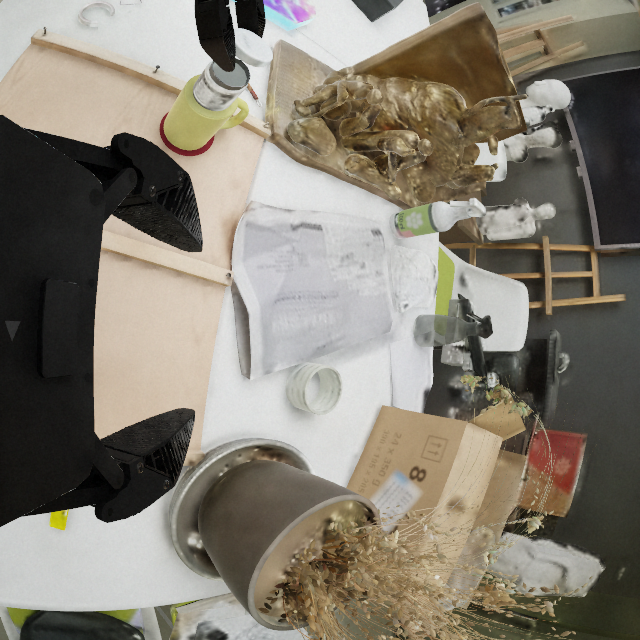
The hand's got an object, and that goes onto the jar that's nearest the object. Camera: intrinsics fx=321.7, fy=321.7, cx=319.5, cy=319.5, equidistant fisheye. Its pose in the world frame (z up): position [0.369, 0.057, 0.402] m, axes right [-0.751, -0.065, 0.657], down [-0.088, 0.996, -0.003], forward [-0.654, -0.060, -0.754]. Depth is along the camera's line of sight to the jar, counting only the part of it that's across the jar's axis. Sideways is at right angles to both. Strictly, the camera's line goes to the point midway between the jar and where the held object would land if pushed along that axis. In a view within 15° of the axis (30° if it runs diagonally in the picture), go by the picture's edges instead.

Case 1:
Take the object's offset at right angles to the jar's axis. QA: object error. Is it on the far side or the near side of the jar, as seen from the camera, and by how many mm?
Far side, 9 mm

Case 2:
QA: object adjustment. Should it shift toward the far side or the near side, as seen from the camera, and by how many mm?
Near side, 9 mm

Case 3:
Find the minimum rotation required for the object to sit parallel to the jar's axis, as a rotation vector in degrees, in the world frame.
[-11, 5, 0]

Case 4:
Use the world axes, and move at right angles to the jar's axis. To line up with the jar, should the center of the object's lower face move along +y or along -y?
+y

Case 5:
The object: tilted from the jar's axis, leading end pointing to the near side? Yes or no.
Yes

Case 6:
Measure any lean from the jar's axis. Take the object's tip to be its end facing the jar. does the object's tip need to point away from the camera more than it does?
yes

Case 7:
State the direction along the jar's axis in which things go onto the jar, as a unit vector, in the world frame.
[0.00, 0.00, -1.00]
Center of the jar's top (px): (231, 70)
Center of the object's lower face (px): (247, 50)
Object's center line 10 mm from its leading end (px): (252, 44)
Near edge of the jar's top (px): (221, 82)
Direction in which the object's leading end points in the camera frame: [-0.72, 0.18, 0.67]
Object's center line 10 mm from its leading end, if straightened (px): (252, 45)
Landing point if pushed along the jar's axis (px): (233, 66)
